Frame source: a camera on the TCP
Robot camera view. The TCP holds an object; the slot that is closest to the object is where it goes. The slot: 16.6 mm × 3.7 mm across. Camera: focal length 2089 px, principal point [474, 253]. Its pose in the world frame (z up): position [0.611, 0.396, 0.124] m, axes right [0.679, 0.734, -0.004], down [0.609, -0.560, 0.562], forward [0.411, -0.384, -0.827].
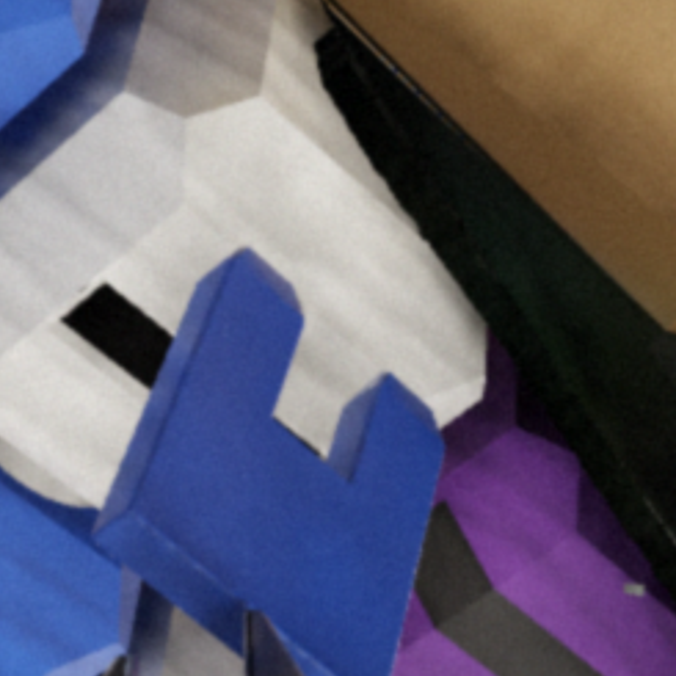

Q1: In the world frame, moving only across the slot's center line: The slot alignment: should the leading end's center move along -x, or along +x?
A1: -x
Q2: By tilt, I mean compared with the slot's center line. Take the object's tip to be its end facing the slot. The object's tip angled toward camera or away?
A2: toward
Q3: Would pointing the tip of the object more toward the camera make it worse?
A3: Yes
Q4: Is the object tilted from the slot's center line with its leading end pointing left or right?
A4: Right
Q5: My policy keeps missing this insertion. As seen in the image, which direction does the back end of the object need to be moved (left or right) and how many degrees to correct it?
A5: Right, 8 degrees
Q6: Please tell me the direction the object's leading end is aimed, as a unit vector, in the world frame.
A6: [0.08, 0.12, -0.99]
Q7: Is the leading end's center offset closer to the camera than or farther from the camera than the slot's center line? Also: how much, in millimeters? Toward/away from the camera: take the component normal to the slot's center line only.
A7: Closer, 8.4 mm
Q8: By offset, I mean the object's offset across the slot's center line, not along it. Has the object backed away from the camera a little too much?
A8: No
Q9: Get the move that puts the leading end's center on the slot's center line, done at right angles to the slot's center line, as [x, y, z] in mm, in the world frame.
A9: [-0.7, -11.1, 0.0]
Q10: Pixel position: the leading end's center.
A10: [334, 332]
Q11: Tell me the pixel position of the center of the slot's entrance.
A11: [192, 394]
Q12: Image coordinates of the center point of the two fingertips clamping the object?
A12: [207, 612]
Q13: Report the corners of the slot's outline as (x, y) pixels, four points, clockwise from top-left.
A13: [58, 325], [104, 286], [320, 459], [274, 494]
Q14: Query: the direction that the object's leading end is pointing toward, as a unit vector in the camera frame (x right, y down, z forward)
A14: [0.14, -0.57, 0.81]
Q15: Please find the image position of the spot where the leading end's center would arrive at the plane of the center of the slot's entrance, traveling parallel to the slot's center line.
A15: [338, 293]
